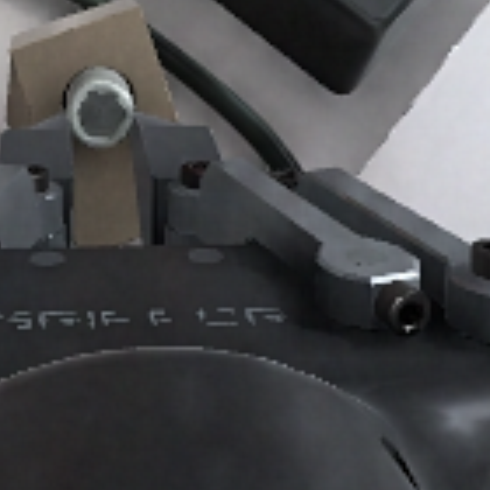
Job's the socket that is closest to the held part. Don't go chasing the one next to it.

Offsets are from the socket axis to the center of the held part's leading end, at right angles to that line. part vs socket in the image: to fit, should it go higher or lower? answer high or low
low
